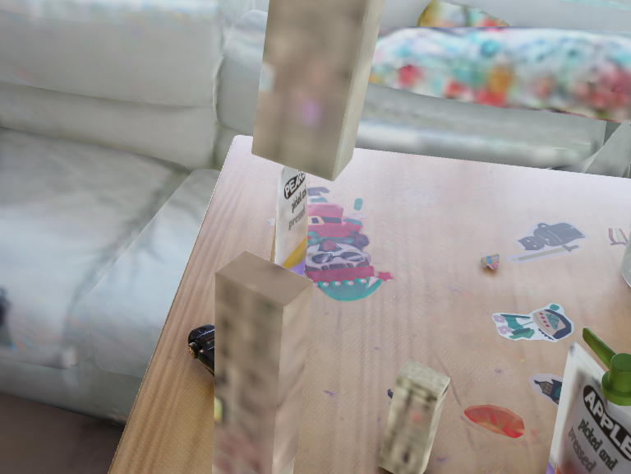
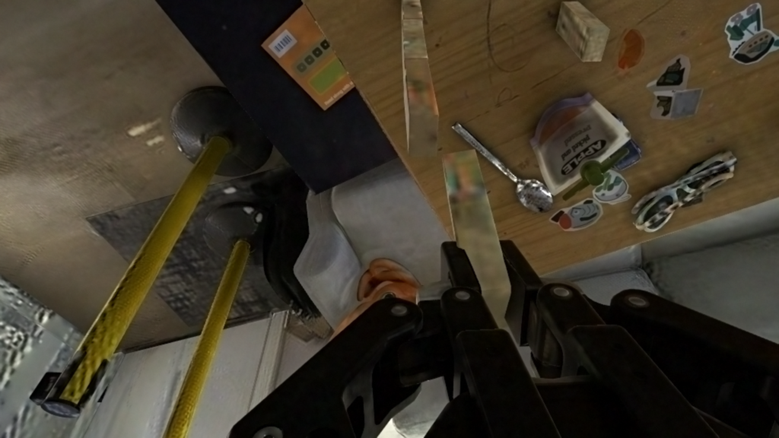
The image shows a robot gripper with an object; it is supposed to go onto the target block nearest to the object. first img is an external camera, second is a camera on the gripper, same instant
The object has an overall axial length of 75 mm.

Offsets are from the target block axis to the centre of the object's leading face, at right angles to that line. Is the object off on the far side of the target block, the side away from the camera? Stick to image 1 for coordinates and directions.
Yes
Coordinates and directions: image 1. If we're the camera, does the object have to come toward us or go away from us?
toward us
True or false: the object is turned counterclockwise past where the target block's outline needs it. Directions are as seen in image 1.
True
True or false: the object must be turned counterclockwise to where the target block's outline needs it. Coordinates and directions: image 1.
False
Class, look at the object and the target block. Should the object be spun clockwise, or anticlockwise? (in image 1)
clockwise
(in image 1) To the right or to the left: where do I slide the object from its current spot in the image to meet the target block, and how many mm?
To the left, 8.3 mm
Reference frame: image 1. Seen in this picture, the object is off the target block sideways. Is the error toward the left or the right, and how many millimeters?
Toward the right, 8.3 mm
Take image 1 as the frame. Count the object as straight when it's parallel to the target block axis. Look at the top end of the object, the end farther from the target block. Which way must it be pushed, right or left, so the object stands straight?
Left
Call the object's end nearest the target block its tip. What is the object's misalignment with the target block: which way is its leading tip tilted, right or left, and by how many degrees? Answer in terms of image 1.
Left, 4 degrees
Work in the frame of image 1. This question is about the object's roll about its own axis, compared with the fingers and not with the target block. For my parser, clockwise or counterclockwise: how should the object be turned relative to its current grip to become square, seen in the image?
clockwise
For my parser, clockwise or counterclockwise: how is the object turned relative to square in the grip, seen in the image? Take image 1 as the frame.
counterclockwise
